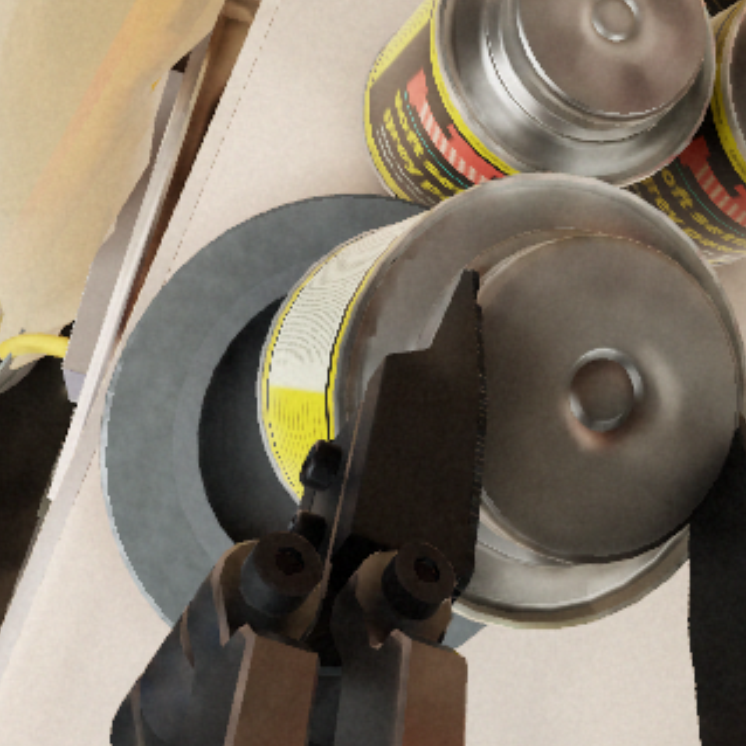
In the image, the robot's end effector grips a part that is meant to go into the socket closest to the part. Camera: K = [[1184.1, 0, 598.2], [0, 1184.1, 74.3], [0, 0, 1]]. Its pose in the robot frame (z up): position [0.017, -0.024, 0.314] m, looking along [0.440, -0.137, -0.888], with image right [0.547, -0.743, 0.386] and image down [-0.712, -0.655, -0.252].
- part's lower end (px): (418, 381)

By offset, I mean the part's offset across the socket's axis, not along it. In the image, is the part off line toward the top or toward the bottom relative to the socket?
Toward the top

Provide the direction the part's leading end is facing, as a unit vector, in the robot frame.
[0.02, 0.03, -1.00]
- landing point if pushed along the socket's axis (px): (391, 384)

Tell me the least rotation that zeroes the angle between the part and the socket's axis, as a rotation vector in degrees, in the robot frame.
[-2, 1, 0]

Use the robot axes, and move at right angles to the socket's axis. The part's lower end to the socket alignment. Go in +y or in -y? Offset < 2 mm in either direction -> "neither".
neither

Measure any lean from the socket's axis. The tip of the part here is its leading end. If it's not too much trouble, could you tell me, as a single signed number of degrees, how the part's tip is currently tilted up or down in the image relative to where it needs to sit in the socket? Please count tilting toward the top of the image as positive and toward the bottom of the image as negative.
+2.2°

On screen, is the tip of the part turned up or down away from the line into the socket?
up

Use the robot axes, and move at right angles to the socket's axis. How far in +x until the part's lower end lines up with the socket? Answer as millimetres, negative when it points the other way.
-12.1
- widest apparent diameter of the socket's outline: 323 px
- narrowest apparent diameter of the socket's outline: 298 px

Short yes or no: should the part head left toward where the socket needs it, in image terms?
Yes

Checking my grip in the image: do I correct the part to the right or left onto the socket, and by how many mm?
Left, 7.3 mm

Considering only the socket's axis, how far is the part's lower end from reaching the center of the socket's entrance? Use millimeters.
Can't tell exactly when looking along the axis: roughly 4 to 33 mm. A side view would help.
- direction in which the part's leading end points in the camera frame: [-0.40, 0.21, 0.89]

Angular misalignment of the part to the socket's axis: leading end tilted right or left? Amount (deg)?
left, 0.6°

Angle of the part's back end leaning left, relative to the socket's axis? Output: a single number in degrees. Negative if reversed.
-0.6
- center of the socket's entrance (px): (357, 427)
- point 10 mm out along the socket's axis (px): (366, 428)
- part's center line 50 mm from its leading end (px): (493, 387)

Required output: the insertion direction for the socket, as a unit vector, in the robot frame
[0.00, 0.00, -1.00]
